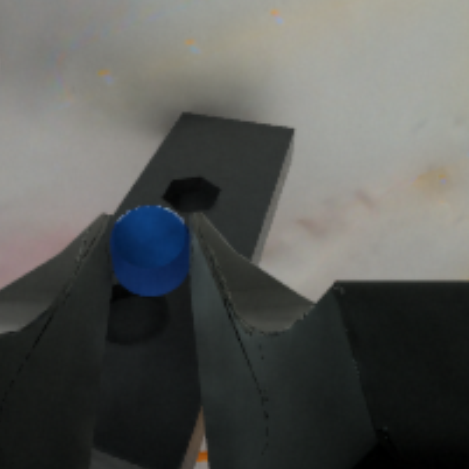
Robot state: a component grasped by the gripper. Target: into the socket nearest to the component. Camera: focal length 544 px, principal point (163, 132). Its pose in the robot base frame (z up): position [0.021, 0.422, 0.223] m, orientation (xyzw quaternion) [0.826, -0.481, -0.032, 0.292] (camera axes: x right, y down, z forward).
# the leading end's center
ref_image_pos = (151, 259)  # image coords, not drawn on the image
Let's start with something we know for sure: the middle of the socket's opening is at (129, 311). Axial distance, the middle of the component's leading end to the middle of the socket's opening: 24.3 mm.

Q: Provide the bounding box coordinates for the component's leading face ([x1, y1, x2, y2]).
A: [112, 226, 190, 296]
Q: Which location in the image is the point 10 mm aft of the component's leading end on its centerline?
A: (149, 240)
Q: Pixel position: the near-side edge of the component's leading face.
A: (156, 295)
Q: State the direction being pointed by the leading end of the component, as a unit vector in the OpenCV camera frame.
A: [0.03, 0.67, 0.74]
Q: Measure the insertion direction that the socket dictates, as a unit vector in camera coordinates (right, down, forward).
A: [0.06, 0.84, 0.54]
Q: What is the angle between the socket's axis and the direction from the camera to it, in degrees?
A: 40°
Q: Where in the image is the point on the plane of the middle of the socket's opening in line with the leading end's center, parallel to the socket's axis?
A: (156, 317)
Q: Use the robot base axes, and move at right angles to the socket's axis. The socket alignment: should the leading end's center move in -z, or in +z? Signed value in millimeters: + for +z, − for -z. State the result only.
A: -4.7
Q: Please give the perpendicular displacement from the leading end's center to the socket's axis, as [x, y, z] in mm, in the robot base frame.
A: [-4.5, 6.0, -4.7]
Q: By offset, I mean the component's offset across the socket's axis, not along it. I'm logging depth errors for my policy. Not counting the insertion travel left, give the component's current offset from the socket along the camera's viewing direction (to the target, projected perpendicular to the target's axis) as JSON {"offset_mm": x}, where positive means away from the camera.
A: {"offset_mm": -3.9}
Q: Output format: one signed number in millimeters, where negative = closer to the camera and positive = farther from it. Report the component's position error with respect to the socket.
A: -3.9
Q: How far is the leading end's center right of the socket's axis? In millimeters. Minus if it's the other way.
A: 7.9
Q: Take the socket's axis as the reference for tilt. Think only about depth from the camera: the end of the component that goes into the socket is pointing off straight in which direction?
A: Away from the camera
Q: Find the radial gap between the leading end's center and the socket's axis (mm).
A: 8.8 mm
